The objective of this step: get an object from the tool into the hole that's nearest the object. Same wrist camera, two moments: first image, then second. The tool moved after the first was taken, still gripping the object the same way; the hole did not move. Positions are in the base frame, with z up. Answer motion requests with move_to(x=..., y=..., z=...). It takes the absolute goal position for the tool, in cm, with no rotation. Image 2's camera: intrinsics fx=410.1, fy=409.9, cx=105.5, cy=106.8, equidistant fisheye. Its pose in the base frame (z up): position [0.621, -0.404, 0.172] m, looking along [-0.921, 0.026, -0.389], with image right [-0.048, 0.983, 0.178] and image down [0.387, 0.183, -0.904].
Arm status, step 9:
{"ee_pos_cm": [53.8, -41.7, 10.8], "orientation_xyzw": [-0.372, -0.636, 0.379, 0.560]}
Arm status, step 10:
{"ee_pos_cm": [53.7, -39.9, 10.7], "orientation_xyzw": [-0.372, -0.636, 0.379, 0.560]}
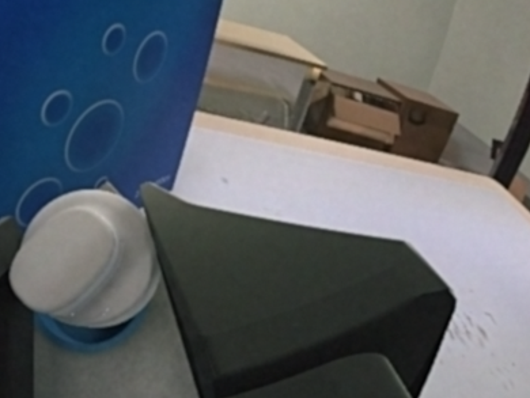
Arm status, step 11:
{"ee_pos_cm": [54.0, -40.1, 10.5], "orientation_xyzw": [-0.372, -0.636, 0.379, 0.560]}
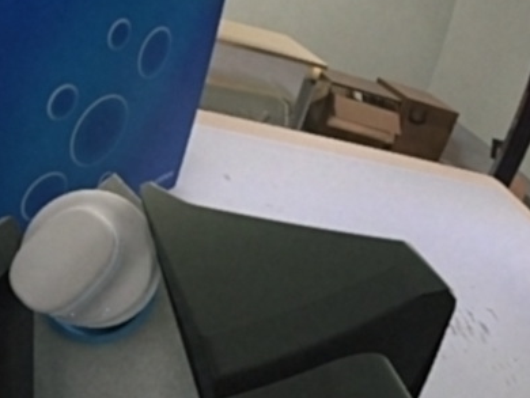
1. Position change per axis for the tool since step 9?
[0.2, 1.6, -0.3]
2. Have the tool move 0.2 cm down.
move_to(x=54.0, y=-40.1, z=10.3)
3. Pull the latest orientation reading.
[-0.372, -0.636, 0.379, 0.560]
